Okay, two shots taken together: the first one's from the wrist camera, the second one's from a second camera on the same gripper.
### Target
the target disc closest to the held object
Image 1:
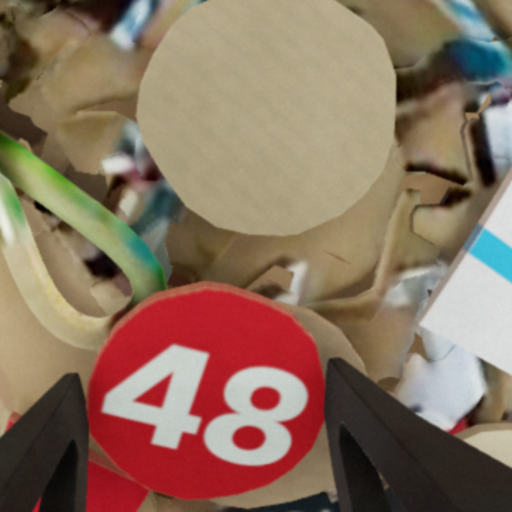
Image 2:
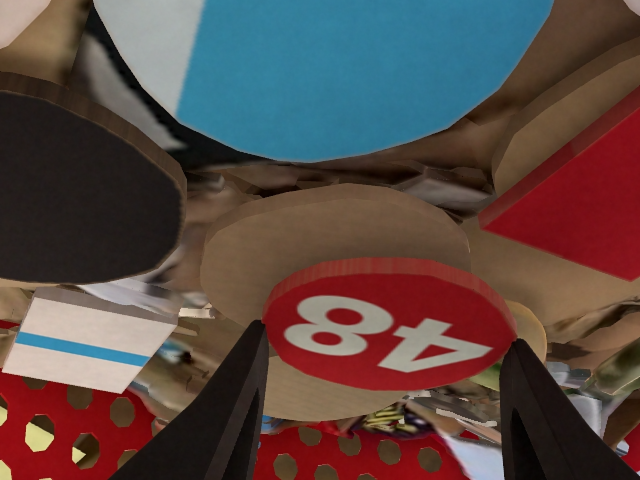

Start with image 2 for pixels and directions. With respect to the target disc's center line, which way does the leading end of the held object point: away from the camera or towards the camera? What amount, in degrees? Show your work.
If it were straight, the held object would be seen about 63° from end-on
It's seen about 62° from end-on
Its tail end leans 63 - 62 = 1° towards the camera, so its leading end points away from the camera
So: Away, 1 degree

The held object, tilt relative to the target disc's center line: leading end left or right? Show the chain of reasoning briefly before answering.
Leading end at x=387, y=326
10 mm back along its center line: x=386, y=366
If it were straight, that would be at x=390, y=367
The difference has a component of 4.7 px left
At about 4.6 px/mm, that's 4.7 / 4.6 = 1.0 mm
Its tail end leans asin(1.0 / 10) = 6° that way, so its leading end points right
So: Right

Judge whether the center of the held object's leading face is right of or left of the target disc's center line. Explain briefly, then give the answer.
Leading end at x=387, y=326, target disc at x=332, y=283
Gap along the axis ≈ 5.9 mm
Pushed straight on, it lands at x=385, y=303
Its miss has a component of 51.6 px right
Scale that way ≈ 4.44 px/mm
Offset = 51.6 / 4.44 = 11.6 mm
So: Right

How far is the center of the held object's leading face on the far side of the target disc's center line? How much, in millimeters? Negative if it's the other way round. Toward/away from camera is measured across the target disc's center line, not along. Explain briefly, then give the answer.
Image 2: leading end at x=387, y=326, target disc at x=332, y=283
Image 1: leading end at x=205, y=398, target disc at x=258, y=418
Let g be the gap along the axis, d the offset away from image 2's camera, and s the offset to the right in image 2
s ≈ 11.6 mm
In image 2 it looks 9.9 mm out along the axis: 0.86 g + 0.51 d - 0.02 s = 9.9
In image 1 it looks -4.8 mm out along the axis: 0.55 g - 0.83 d + 0.03 s = -4.8
Solving: g = 5.8 mm, d = 10.1 mm
So: 10.1
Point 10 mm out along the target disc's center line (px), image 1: x=258, y=441
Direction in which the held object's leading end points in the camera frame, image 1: [-0.05, -0.42, 0.91]
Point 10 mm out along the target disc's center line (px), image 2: x=333, y=324
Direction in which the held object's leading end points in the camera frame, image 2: [0.08, -0.81, 0.58]
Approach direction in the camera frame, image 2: [-0.02, -0.82, 0.57]
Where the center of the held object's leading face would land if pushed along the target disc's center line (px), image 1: x=206, y=386

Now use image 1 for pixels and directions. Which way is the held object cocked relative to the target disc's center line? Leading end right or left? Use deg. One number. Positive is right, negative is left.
-6

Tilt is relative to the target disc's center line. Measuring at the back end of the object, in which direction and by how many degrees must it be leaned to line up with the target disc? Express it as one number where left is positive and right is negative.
+6°
